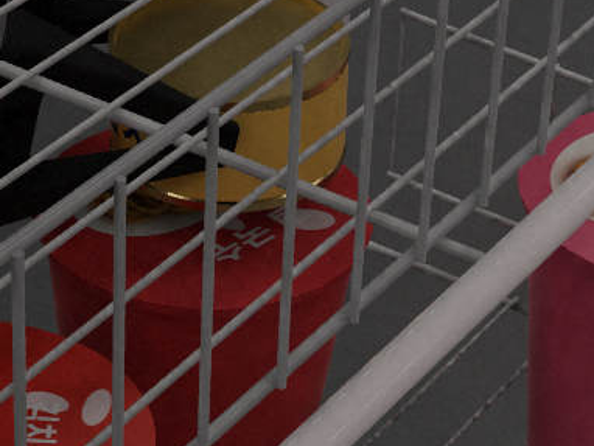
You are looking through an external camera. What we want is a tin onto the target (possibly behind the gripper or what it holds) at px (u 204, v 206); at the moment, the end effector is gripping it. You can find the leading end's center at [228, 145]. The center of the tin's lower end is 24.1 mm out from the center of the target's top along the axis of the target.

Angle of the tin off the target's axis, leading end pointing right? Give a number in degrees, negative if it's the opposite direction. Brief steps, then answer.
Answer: Leading end at [228, 145]
30 mm back along its center line: [229, 65]
If it were straight, that would be at [232, 65]
The difference has a component of 2.7 px left
At about 3.23 px/mm, that's 2.7 / 3.23 = 0.8 mm
Its tail end leans asin(0.8 / 30) = 2° that way, so its leading end points right
Answer: 2
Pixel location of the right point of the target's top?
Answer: [375, 214]
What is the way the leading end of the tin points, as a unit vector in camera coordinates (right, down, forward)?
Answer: [-0.09, 0.81, 0.57]
